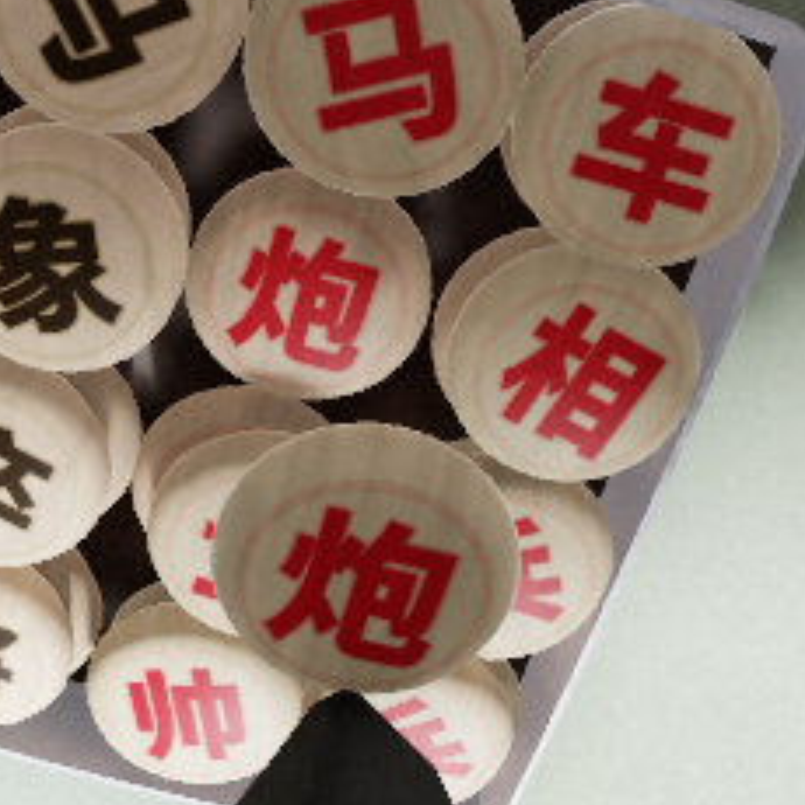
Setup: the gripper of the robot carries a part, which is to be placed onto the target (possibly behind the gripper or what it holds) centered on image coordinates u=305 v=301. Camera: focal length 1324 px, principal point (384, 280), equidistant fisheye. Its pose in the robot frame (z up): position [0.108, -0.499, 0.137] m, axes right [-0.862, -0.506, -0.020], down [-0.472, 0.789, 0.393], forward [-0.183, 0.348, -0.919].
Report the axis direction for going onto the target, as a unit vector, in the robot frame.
[0.00, 0.00, -1.00]
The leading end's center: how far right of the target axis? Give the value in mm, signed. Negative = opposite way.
8.5
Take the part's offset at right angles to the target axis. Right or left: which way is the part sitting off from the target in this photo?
right
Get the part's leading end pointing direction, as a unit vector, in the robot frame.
[0.00, 0.00, -1.00]
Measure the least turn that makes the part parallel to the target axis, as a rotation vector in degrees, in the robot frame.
[0, 0, 0]
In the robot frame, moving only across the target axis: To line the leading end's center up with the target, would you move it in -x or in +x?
+x
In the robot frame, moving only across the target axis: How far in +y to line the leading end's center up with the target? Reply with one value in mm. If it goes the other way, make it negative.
-4.7
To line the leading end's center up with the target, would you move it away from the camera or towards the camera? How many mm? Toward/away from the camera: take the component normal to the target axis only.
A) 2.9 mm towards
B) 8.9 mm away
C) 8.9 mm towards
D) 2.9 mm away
C
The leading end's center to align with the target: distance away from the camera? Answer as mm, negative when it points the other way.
-8.9
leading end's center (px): (366, 537)
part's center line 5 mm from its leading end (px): (364, 570)
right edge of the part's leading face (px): (506, 551)
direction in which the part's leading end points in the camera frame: [0.02, -0.39, 0.92]
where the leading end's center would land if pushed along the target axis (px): (375, 384)
